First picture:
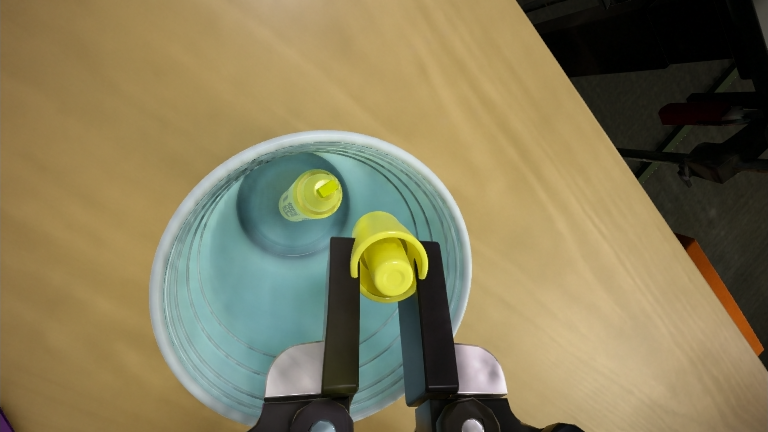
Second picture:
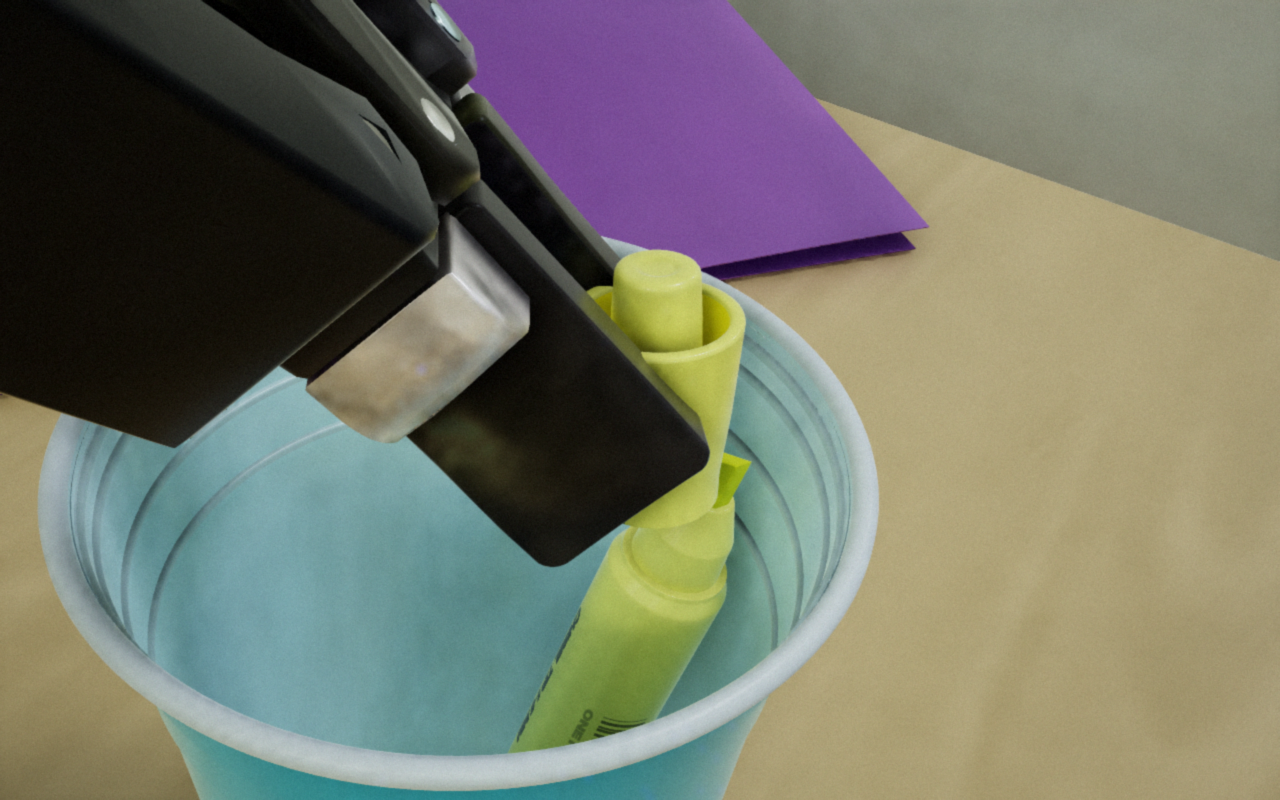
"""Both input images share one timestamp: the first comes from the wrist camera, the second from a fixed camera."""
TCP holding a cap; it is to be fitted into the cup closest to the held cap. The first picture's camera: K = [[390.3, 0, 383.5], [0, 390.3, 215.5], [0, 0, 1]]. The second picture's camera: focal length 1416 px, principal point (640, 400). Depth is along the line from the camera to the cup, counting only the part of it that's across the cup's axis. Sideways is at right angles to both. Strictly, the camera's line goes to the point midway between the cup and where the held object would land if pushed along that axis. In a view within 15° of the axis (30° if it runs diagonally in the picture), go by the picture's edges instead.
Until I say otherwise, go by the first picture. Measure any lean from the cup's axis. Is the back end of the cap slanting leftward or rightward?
It slants leftward.

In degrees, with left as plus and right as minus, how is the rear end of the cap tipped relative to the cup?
+9°

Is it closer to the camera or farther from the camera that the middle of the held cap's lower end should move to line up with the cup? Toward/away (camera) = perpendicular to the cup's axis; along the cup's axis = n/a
Farther

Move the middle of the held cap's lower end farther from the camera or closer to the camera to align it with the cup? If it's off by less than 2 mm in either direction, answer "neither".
Farther
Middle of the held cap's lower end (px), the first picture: (377, 235)
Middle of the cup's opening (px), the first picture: (329, 296)
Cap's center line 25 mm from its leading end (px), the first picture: (391, 273)
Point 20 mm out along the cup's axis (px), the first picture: (342, 332)
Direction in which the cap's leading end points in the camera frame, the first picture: [-0.15, -0.30, 0.94]
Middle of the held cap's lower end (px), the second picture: (652, 489)
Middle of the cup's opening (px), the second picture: (473, 434)
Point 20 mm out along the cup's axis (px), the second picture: (473, 297)
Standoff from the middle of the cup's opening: 2.4 mm
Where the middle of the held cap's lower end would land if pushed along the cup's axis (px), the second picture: (650, 504)
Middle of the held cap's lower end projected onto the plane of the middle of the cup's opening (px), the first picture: (375, 233)
